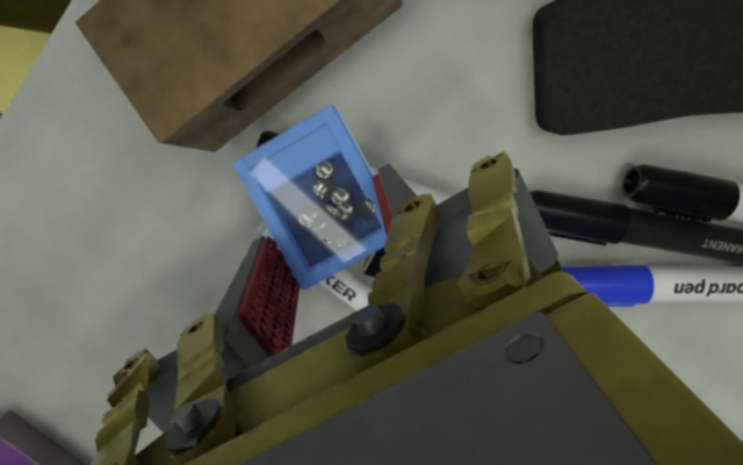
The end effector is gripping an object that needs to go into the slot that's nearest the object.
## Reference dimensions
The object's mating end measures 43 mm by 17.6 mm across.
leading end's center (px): (286,136)
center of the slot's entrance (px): (276,72)
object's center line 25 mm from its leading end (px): (318,194)
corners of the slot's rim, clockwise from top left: (220,104), (316,28), (328,43), (240,112)
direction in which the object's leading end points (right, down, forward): [-0.48, -0.88, 0.02]
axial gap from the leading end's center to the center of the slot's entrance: 22.1 mm
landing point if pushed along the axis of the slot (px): (253,88)
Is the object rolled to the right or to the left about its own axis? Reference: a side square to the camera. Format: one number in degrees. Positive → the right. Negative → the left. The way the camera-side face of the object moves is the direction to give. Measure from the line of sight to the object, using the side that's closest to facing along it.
-9
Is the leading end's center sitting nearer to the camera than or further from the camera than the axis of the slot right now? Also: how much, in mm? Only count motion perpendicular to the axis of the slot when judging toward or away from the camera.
0.8 mm nearer
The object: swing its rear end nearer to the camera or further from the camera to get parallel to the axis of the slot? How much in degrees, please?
1° further
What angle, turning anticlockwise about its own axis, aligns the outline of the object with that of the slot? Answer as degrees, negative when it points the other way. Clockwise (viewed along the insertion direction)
3
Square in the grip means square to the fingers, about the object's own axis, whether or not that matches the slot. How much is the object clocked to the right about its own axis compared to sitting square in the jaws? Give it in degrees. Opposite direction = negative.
1
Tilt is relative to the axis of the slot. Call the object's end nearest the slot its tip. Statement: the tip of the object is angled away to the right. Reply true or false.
true
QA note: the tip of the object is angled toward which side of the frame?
Right
